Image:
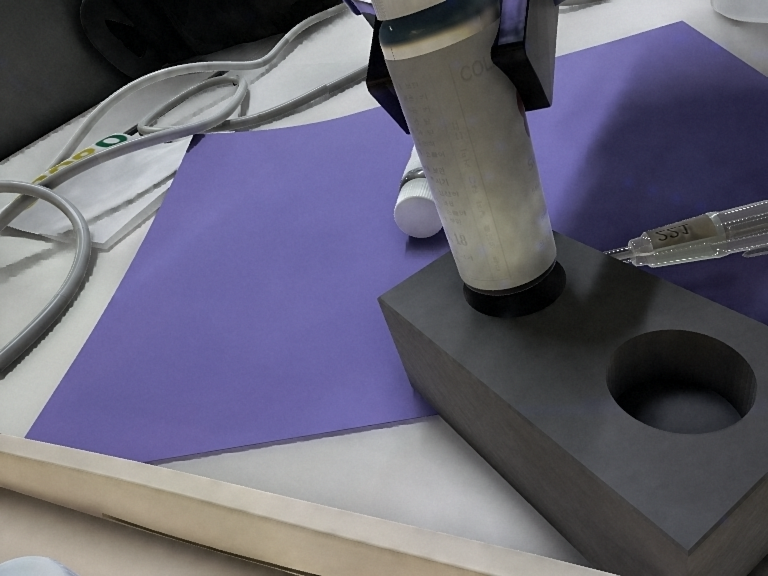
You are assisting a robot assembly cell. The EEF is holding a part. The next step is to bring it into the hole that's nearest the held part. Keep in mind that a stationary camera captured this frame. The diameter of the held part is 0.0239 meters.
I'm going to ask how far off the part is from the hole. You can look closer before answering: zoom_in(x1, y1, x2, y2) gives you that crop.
zoom_in(230, 0, 670, 440)
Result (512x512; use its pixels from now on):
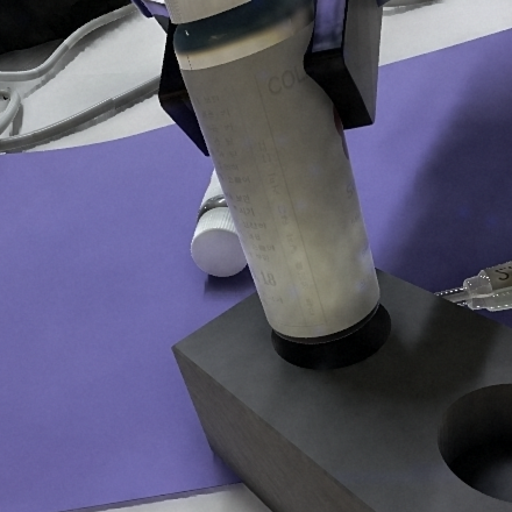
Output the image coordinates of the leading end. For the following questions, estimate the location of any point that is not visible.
[324, 312]
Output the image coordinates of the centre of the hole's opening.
[329, 328]
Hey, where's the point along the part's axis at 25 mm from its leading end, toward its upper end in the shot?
[295, 210]
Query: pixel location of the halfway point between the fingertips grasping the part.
[265, 117]
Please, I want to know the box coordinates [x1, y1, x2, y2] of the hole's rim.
[271, 291, 391, 369]
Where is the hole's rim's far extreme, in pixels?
[323, 293]
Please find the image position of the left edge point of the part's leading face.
[271, 325]
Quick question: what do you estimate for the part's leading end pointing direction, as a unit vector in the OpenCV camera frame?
[0.35, 0.77, 0.53]
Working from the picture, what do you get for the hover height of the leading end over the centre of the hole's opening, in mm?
4.9 mm
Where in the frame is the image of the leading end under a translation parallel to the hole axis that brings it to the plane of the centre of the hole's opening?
[327, 329]
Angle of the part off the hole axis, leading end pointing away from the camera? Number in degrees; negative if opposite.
-4
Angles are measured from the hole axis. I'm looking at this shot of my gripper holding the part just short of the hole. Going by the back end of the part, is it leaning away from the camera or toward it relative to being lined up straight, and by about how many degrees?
Away from the camera, 4°
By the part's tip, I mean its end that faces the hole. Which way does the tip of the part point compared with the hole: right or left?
Right
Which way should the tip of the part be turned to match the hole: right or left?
Left
